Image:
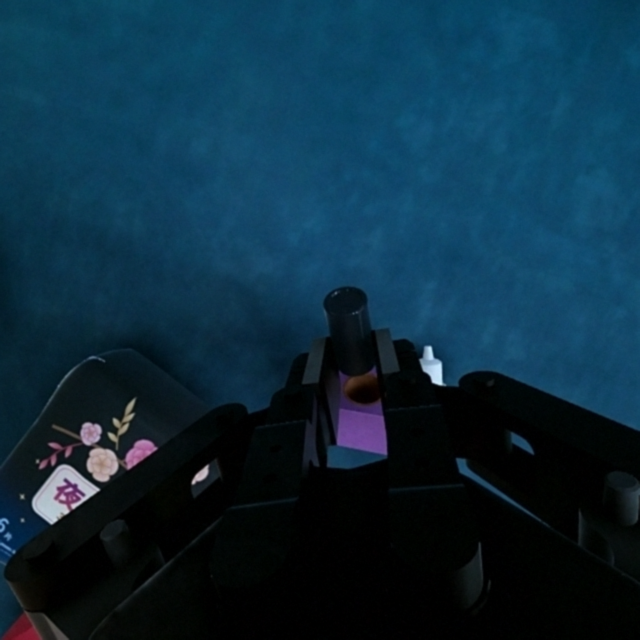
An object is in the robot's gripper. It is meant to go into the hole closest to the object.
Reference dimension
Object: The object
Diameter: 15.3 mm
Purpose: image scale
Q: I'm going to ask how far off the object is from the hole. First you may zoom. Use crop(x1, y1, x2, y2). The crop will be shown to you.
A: crop(250, 250, 430, 430)
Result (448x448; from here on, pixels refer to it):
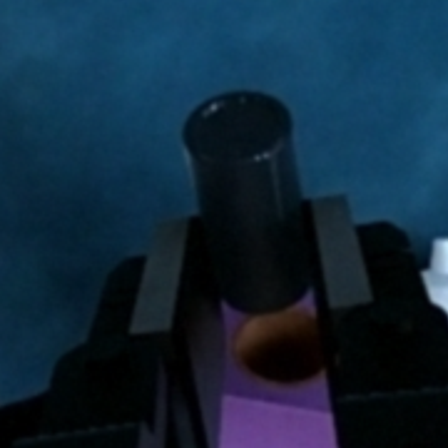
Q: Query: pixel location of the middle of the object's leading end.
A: [264, 277]
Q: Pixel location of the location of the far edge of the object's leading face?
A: [263, 240]
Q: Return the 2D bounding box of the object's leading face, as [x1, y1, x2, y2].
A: [214, 240, 313, 316]
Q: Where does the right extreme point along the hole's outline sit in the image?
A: [333, 345]
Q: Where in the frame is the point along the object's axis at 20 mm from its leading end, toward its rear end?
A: [247, 184]
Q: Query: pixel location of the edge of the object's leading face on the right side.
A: [314, 273]
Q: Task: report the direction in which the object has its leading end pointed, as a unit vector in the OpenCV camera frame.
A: [0.17, 0.72, 0.67]
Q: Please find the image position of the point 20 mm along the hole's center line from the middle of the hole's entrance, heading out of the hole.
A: [285, 258]
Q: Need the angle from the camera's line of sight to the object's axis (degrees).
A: 41 degrees
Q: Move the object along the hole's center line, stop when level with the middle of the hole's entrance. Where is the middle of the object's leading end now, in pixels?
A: [264, 358]
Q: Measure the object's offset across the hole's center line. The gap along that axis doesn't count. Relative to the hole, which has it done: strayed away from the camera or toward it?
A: toward
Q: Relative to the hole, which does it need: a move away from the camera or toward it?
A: away
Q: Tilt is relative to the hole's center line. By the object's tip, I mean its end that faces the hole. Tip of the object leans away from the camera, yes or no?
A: Yes
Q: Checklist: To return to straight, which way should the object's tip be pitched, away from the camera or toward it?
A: The tip should be pitched 4° toward the camera.
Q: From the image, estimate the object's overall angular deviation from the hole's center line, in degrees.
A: 7 degrees
